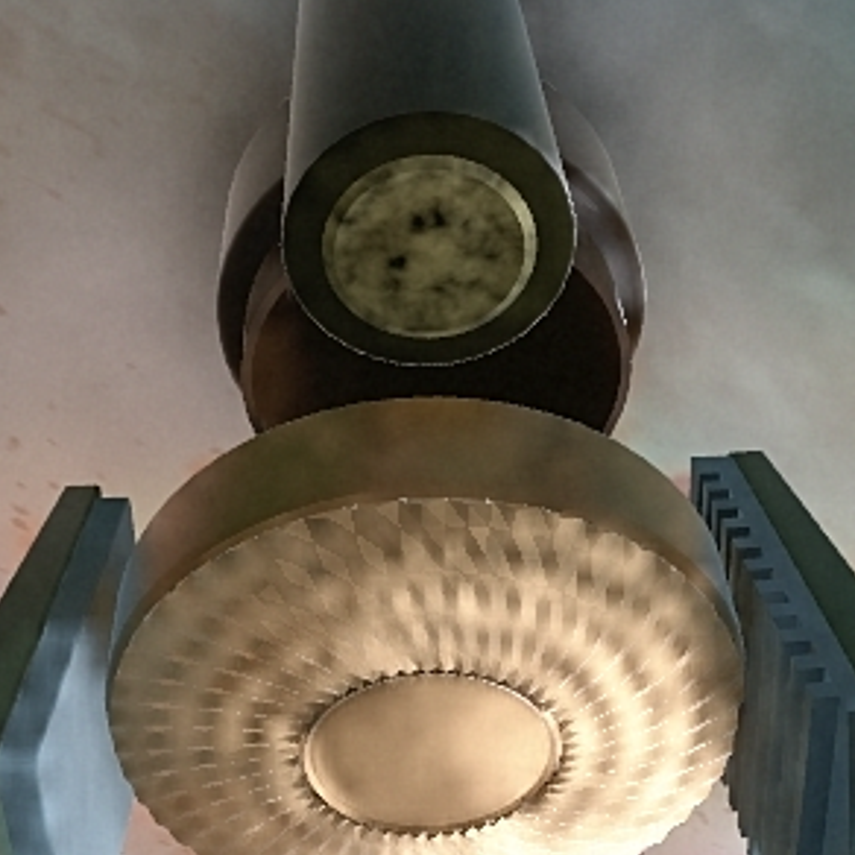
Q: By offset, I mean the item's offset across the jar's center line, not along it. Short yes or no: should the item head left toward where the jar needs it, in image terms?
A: No
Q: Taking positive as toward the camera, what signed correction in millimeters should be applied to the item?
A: -8 mm
